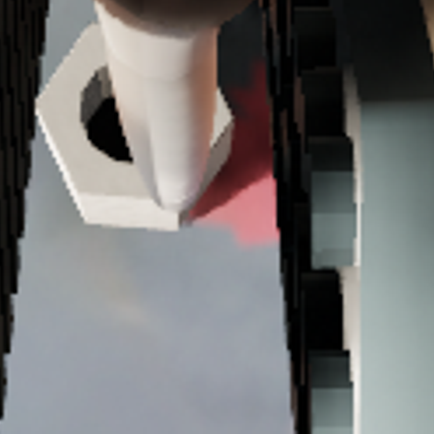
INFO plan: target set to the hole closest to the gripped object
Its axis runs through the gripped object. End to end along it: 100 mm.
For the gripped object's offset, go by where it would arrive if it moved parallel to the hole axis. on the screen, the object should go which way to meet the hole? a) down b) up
b
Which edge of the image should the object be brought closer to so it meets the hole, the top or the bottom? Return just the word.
top
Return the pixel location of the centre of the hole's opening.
(133, 110)
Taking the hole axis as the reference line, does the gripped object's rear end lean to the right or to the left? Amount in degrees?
0°
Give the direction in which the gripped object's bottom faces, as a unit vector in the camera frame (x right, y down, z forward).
[0.02, 0.09, 1.00]
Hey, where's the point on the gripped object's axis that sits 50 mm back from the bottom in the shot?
(163, 73)
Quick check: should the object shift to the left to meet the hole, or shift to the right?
It should shift to the left.
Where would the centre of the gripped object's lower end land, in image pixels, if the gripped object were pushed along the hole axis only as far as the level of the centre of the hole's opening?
(173, 218)
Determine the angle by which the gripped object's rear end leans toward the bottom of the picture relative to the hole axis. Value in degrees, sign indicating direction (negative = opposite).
0
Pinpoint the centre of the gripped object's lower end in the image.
(173, 189)
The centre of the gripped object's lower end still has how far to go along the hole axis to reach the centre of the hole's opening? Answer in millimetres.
Can't tell exactly from nearly end-on: about 2 to 24 mm. A side view would help.
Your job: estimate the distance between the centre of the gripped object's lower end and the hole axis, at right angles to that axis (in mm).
9.9 mm
